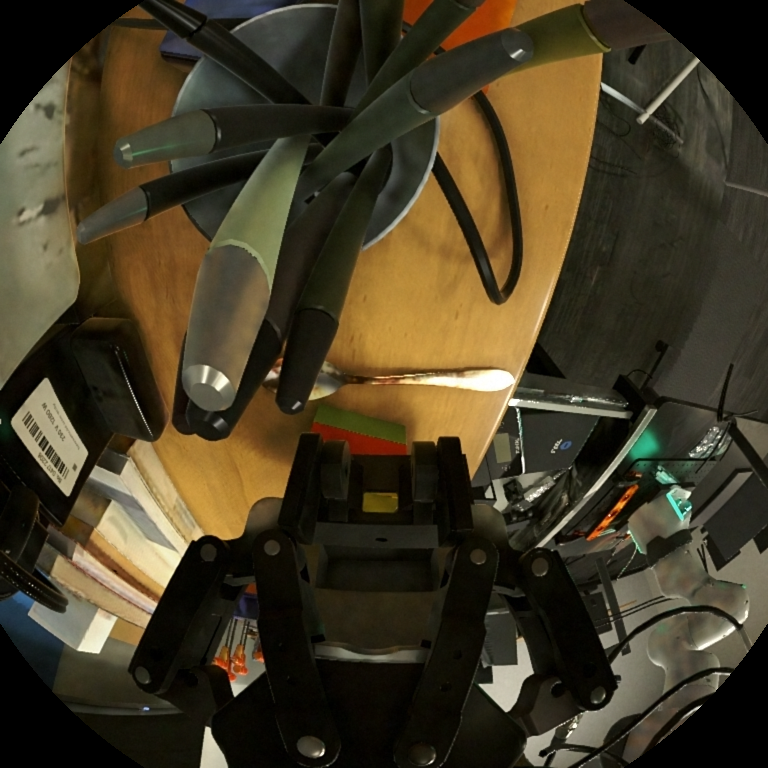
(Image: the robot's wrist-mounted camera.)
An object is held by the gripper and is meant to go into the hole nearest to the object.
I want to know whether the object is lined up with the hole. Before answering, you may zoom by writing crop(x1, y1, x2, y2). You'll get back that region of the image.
crop(270, 410, 550, 690)
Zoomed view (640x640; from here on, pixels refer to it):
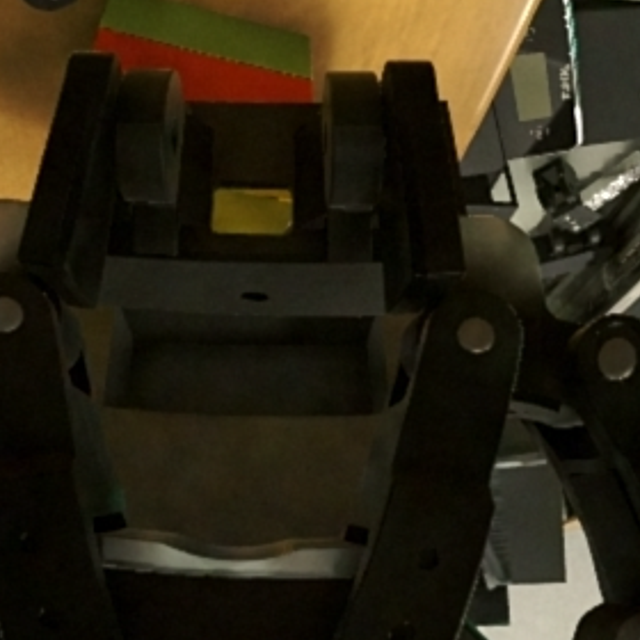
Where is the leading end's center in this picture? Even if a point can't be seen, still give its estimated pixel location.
[256, 244]
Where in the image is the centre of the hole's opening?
[246, 358]
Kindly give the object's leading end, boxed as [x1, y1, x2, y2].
[72, 171, 439, 312]
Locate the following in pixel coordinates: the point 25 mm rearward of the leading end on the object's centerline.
[253, 191]
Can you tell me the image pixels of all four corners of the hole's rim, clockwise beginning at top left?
[116, 298], [380, 301], [390, 413], [101, 408]
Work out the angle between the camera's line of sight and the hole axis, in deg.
21
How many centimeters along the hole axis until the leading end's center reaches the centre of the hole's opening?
5.8 cm
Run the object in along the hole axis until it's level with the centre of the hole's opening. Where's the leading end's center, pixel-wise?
[258, 343]
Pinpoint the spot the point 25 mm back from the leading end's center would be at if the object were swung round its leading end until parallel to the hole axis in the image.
[255, 179]
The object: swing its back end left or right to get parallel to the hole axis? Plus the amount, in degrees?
1° right
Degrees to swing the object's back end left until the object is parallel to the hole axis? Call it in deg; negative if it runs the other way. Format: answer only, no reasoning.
-1
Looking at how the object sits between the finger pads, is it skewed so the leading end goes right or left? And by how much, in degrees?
2° right
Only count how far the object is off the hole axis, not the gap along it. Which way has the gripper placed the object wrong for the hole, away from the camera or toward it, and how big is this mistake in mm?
Away from the camera, 5 mm.
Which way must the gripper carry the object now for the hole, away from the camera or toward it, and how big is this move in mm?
Toward the camera, 5 mm.
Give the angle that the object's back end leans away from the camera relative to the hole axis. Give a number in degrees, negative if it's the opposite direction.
-7
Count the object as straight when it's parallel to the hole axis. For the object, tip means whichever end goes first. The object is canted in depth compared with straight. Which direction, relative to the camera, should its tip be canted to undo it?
Toward the camera
